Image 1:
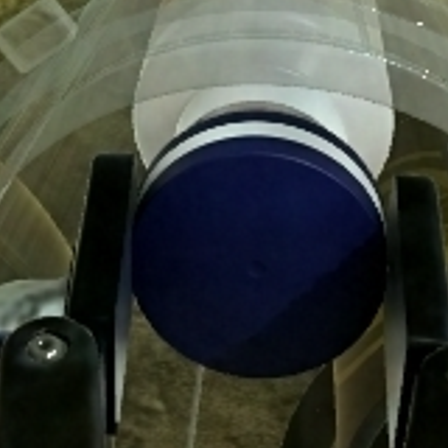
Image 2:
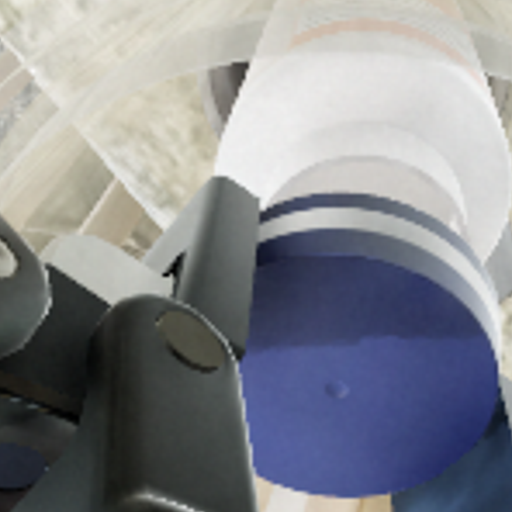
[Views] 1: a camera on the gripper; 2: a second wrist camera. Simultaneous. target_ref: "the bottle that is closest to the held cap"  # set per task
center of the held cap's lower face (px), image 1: (258, 223)
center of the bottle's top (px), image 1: (258, 181)
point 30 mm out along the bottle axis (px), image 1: (251, 288)
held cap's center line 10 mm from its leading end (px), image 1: (257, 257)
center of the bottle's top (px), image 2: (361, 253)
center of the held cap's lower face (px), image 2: (345, 324)
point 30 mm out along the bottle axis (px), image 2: (356, 380)
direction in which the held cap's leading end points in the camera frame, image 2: [0.18, -0.40, 0.90]
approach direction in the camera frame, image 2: [0.14, -0.36, 0.92]
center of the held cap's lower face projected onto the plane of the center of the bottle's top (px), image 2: (349, 262)
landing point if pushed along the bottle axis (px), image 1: (261, 170)
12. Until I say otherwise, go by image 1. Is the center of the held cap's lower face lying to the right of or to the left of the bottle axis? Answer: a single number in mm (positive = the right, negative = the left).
0.5
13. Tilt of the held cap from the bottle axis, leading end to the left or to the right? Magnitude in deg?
0 degrees
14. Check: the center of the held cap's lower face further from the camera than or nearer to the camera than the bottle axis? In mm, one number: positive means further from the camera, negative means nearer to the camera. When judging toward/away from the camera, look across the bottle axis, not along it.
-2.2
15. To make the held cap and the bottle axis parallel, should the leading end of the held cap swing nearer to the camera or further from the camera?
nearer
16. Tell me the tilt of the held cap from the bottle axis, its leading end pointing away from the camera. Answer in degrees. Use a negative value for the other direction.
3
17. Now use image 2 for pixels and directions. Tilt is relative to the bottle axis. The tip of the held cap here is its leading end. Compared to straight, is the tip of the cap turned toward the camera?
Yes
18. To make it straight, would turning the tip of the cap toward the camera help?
No
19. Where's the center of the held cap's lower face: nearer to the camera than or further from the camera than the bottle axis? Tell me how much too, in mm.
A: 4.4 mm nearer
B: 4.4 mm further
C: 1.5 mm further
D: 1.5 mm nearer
C
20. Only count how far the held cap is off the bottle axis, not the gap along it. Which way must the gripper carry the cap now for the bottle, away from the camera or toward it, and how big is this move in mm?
Toward the camera, 1.5 mm.
